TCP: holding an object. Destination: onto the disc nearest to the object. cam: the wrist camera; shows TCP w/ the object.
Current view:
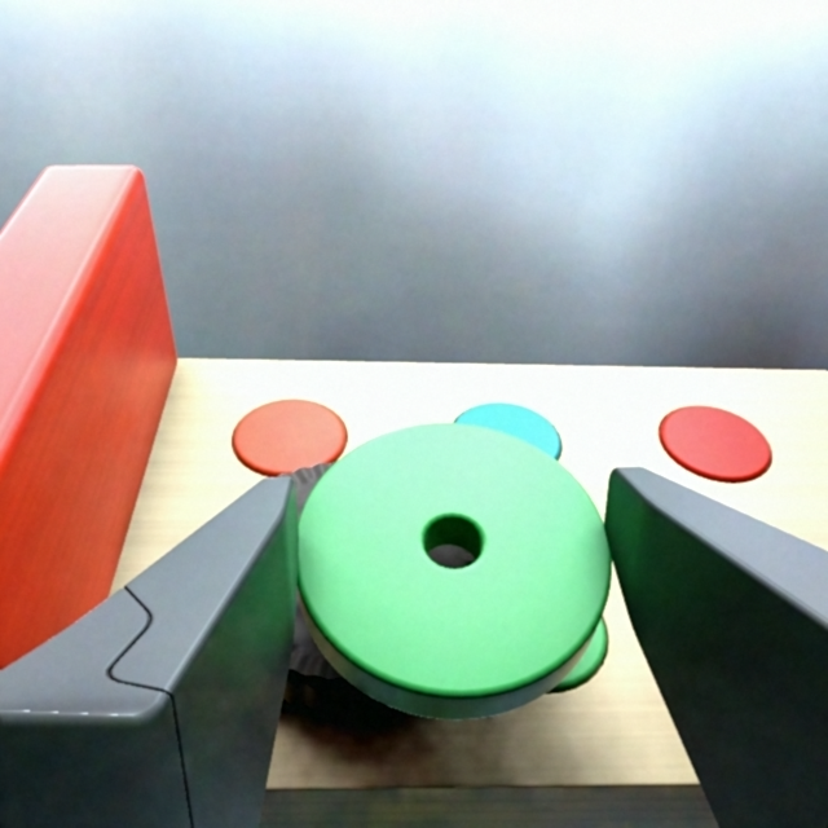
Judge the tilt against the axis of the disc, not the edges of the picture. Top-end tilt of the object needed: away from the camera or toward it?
The top end needs tilting 7° away from the camera.
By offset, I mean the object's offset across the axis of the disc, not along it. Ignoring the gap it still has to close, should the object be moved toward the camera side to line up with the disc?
No
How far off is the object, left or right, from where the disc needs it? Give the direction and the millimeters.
14.9 mm right
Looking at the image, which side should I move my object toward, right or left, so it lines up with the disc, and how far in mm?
Left, 14.9 mm
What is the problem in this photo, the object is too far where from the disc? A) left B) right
B
